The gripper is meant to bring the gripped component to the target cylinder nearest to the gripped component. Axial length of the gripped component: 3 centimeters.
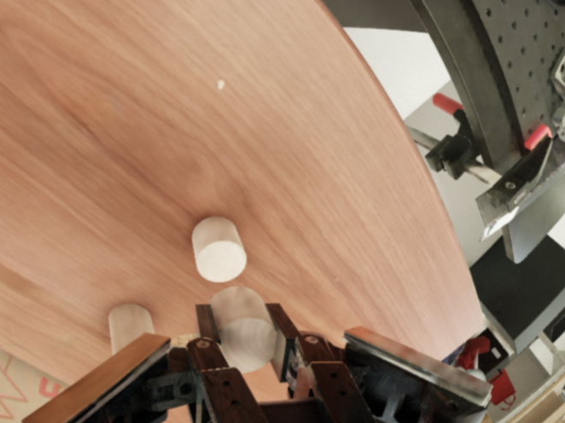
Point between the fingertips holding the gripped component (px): [236, 322]
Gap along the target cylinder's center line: 38.2 mm
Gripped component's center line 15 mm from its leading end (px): [240, 328]
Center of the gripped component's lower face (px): [235, 312]
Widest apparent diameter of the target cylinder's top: 51 px
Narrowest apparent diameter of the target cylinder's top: 41 px
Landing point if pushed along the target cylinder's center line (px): [223, 266]
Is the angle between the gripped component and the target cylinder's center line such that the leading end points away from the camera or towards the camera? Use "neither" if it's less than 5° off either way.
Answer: Away
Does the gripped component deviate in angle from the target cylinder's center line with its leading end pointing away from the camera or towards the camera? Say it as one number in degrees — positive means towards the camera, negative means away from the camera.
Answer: -14
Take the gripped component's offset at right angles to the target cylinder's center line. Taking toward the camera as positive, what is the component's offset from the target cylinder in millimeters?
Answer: -3.0 mm
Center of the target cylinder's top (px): [221, 262]
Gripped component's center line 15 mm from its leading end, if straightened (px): [241, 334]
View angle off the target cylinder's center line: 36°
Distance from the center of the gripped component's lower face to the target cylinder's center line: 3.0 mm
